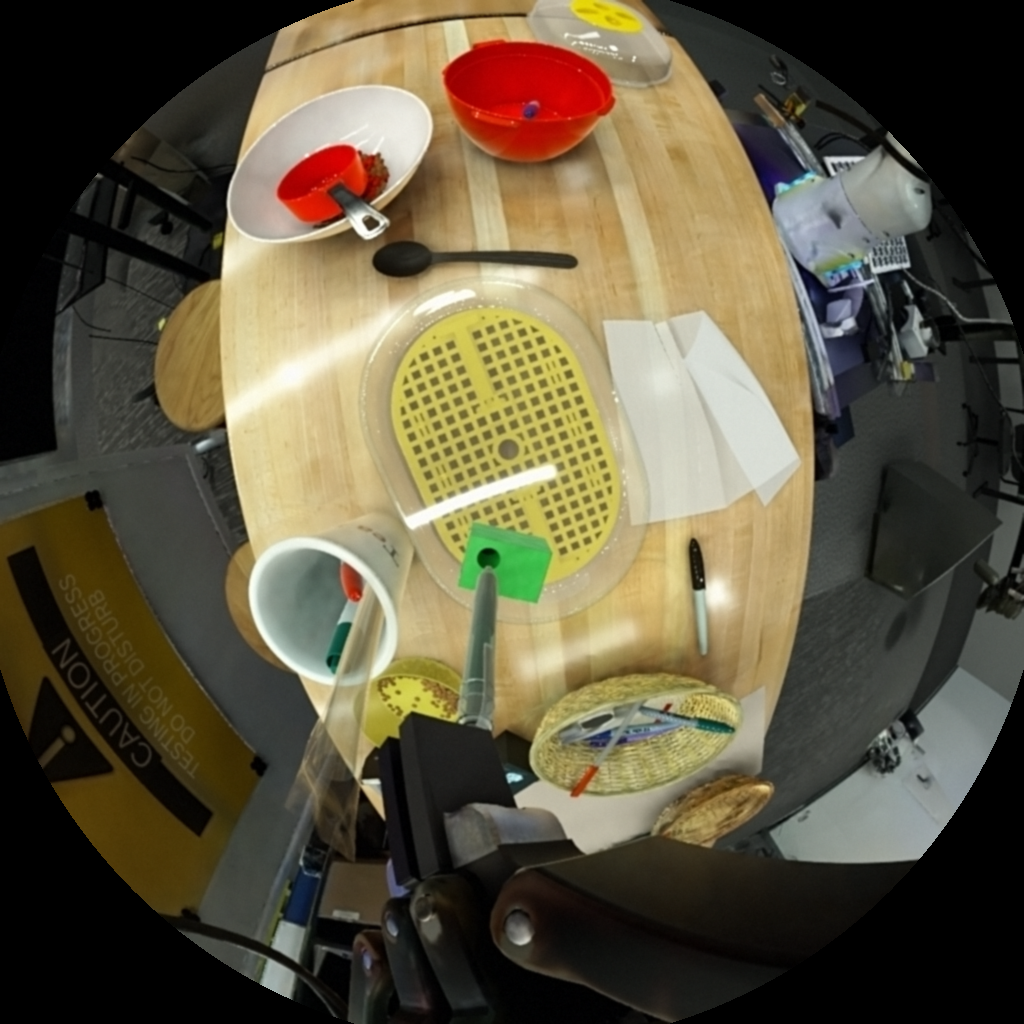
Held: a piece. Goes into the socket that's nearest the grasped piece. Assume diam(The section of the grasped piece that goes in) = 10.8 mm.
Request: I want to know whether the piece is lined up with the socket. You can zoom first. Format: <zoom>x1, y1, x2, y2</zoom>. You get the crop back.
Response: <zoom>430, 510, 530, 610</zoom>
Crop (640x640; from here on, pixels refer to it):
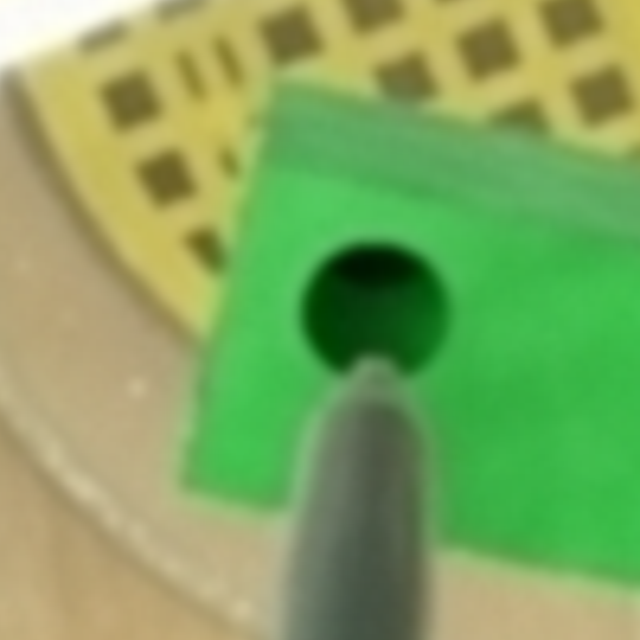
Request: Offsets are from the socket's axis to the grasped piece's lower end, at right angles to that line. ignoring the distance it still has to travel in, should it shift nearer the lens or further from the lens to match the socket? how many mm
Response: nearer the lens, 4.5 mm
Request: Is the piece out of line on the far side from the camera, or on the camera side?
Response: On the far side from the camera, 4.5 mm.
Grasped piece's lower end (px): (376, 371)
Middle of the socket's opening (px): (375, 313)
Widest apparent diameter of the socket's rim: 152 px
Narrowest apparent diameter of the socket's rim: 142 px
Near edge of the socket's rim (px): (376, 240)
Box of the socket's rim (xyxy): [299, 241, 451, 383]
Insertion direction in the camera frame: [-0.06, -0.22, 0.97]
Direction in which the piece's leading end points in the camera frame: [-0.03, -0.22, 0.97]
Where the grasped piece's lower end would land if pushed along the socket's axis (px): (376, 361)
